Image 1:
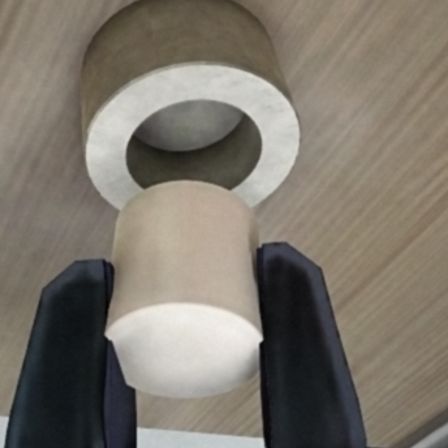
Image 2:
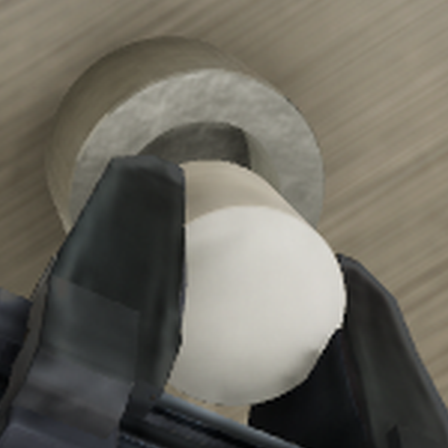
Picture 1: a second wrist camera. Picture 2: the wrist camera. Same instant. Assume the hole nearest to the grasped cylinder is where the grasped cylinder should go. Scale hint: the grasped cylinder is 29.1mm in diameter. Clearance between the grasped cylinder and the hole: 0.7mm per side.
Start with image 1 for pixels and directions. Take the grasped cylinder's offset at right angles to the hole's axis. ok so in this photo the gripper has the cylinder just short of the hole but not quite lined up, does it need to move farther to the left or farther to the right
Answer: farther to the right
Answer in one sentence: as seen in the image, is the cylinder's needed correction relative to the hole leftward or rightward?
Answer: Its needed correction is rightward.
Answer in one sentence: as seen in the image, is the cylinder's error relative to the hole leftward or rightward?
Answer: Its error is leftward.
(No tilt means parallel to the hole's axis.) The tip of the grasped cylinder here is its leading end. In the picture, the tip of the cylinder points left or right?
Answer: right
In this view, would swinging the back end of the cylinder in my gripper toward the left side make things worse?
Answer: Yes
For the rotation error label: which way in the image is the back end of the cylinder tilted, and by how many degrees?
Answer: Left, 8.0°
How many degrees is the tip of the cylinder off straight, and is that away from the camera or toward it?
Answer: 3.3°, away from the camera
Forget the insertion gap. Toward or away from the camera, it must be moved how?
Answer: Toward the camera
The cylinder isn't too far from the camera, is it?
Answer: Yes, it is.
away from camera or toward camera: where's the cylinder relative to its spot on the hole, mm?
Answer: away from camera, 2.1 mm
